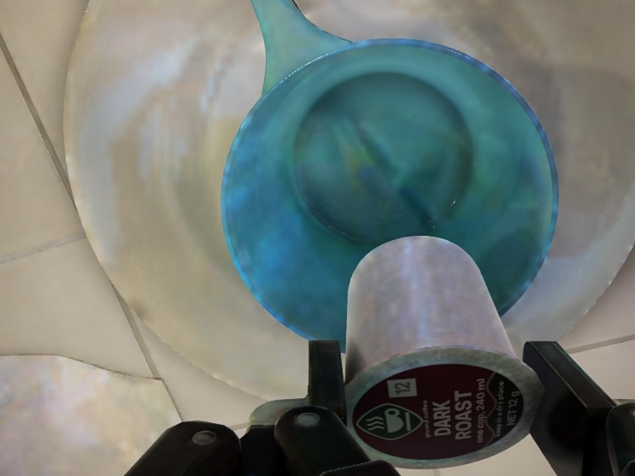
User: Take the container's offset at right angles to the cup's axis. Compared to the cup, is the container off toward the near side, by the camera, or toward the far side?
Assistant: Toward the far side, 18.0 mm.
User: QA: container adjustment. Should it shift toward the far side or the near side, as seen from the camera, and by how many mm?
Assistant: Near side, 18.0 mm
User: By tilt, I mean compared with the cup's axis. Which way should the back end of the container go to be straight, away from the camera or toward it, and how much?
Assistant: Toward the camera, 21 degrees.
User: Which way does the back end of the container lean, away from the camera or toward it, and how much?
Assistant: Away from the camera, 21 degrees.
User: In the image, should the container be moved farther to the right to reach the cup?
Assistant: No
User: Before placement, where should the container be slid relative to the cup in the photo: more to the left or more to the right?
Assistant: It should be slid more to the left.
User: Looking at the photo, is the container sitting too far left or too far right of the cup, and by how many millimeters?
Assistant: Too far right, 4.7 mm
